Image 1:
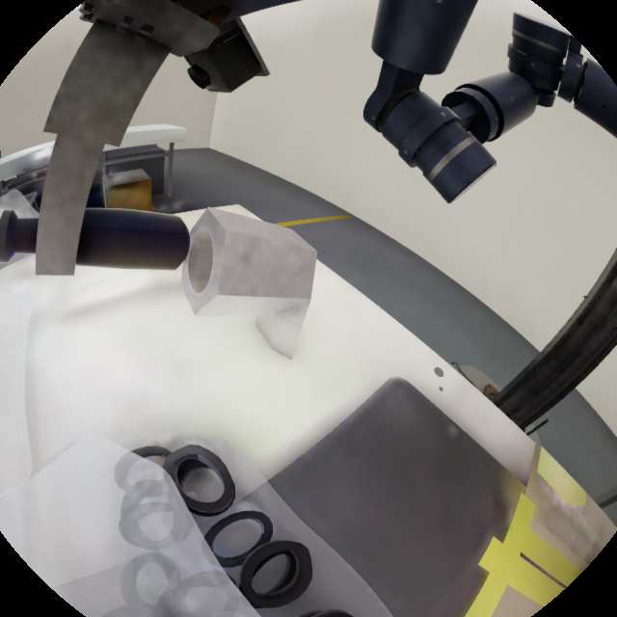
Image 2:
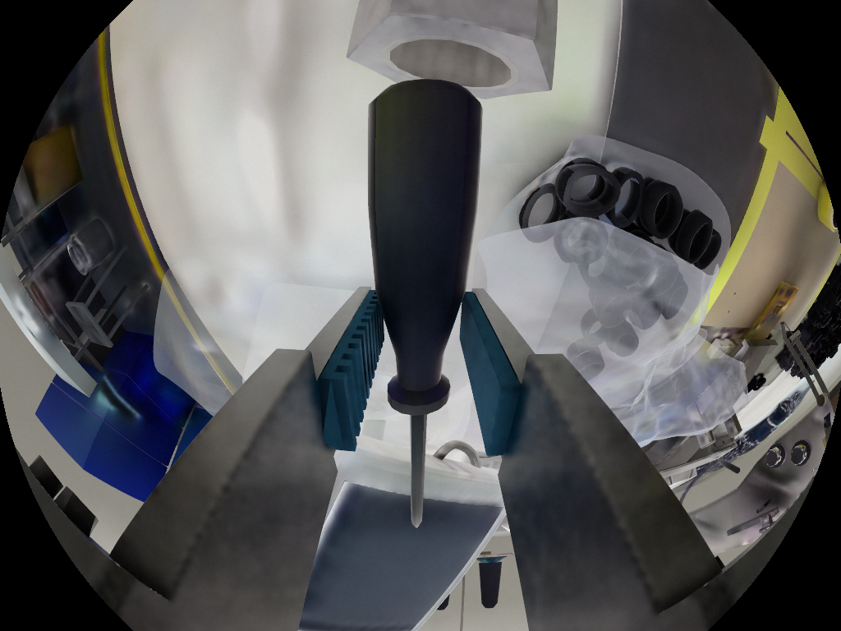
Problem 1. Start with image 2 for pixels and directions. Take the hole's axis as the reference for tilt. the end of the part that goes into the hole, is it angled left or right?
left
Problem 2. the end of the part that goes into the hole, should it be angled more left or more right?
right
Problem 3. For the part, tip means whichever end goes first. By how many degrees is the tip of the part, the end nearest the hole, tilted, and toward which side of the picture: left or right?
7° to the left
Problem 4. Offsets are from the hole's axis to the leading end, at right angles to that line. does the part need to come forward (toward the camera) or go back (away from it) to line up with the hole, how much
back, 6 mm
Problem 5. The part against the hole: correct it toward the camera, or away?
away
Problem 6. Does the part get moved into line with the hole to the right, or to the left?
right
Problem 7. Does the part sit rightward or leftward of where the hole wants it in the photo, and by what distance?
Leftward, 5 mm
